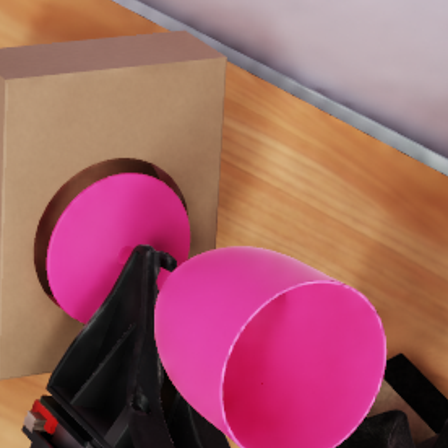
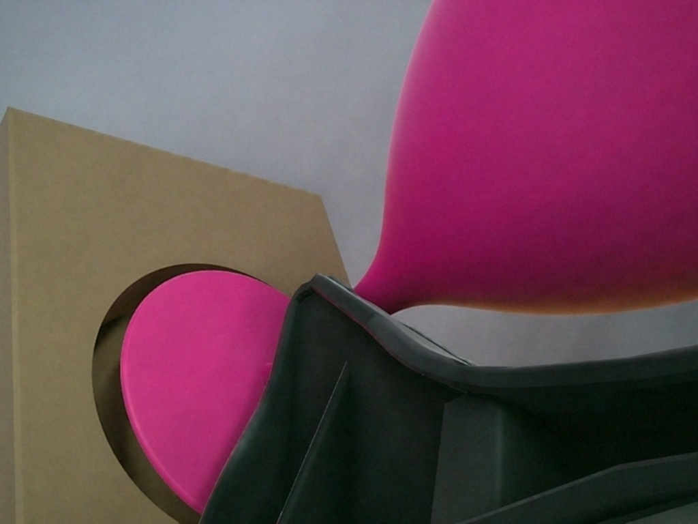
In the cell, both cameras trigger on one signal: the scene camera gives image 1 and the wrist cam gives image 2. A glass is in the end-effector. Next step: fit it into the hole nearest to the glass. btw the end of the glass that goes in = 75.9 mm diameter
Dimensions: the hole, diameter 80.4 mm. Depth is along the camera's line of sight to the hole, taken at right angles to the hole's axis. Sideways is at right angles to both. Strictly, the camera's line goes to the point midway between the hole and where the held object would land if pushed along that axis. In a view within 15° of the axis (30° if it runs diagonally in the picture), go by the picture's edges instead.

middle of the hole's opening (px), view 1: (112, 239)
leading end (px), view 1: (118, 250)
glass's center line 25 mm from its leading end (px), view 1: (143, 266)
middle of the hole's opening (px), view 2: (242, 388)
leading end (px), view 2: (257, 394)
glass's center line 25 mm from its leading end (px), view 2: (315, 346)
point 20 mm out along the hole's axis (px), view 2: (283, 353)
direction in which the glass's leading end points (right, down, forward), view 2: [-0.64, 0.57, 0.52]
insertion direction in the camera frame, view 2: [-0.61, 0.55, 0.57]
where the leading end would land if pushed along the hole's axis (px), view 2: (248, 401)
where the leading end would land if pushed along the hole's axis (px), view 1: (114, 246)

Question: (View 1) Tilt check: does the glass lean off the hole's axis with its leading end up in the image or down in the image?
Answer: down

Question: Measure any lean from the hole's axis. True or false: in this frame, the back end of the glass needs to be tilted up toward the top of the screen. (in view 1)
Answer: False

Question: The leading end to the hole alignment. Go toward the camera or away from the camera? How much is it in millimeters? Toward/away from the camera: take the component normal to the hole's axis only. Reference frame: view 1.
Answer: toward, 3.3 mm

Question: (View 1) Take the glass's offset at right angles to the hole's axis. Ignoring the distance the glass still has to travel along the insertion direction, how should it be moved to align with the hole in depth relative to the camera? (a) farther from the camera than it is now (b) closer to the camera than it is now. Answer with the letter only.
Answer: b

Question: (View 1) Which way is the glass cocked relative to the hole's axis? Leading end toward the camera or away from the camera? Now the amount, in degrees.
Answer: toward, 0.9°

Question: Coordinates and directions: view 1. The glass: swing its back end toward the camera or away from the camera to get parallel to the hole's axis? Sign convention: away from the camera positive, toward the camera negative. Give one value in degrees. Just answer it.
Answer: -0.9
